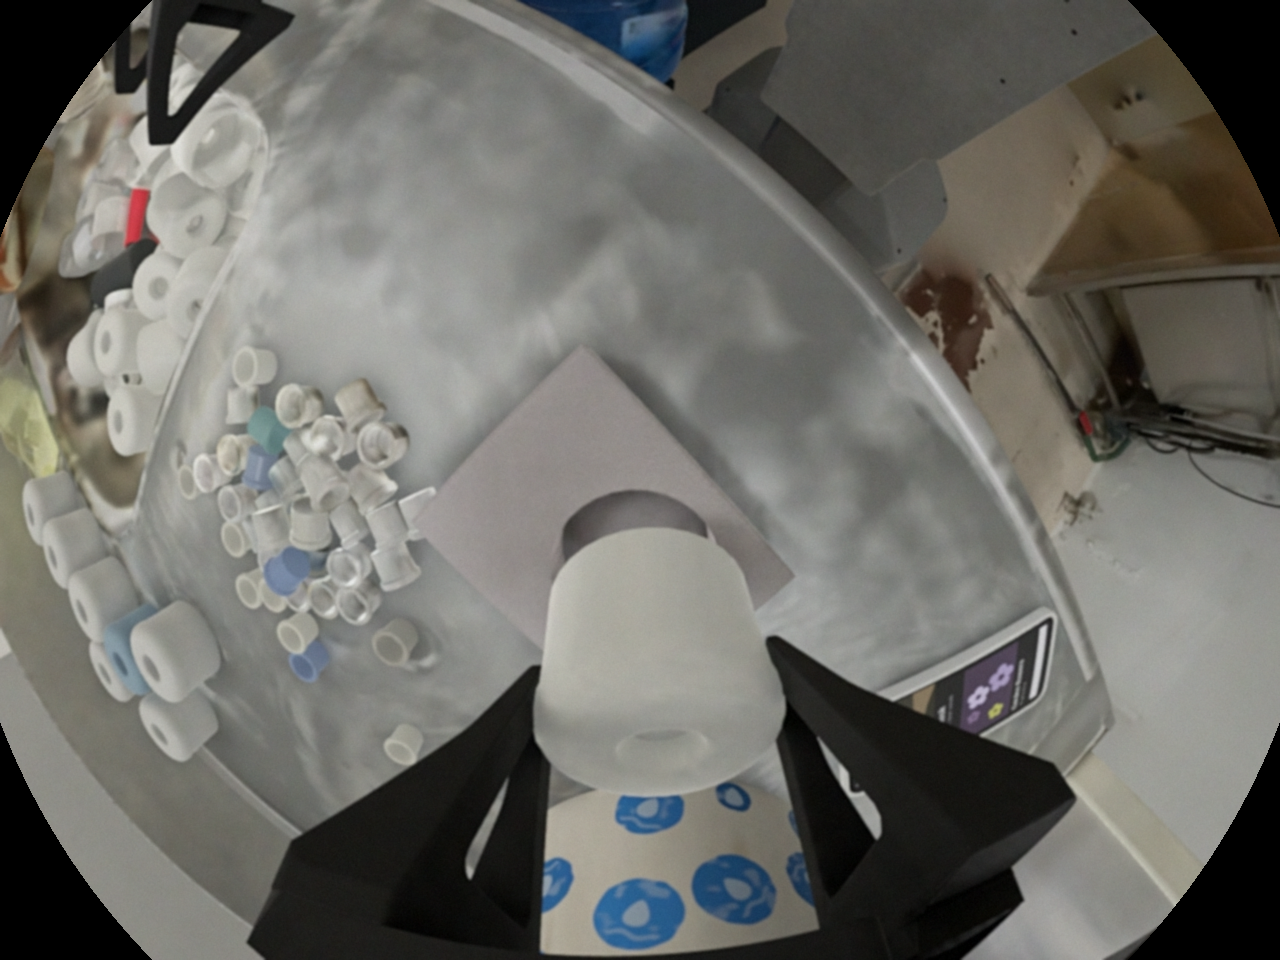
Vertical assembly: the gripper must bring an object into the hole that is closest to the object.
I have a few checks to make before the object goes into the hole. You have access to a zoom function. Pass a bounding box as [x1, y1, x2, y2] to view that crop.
[460, 440, 850, 830]
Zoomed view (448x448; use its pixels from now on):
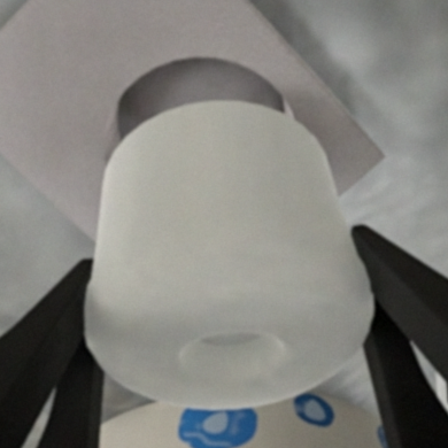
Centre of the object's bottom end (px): (217, 195)
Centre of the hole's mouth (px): (201, 153)
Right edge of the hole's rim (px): (299, 148)
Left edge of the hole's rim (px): (103, 155)
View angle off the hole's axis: 23°
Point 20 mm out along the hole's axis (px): (201, 182)
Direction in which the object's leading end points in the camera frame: [-0.04, -0.45, 0.89]
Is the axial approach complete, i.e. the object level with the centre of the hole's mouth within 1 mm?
No
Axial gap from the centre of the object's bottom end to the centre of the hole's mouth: 29 mm
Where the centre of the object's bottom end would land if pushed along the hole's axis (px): (214, 151)
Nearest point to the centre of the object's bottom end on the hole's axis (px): (201, 197)
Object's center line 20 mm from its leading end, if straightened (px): (220, 237)
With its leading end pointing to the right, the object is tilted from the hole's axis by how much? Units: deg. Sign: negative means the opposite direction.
-1
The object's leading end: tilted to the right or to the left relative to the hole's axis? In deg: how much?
1° left
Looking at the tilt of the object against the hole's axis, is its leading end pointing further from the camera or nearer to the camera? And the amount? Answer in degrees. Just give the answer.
15° nearer
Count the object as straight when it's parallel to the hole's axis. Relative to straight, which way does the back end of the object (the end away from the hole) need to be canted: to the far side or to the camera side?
Camera side
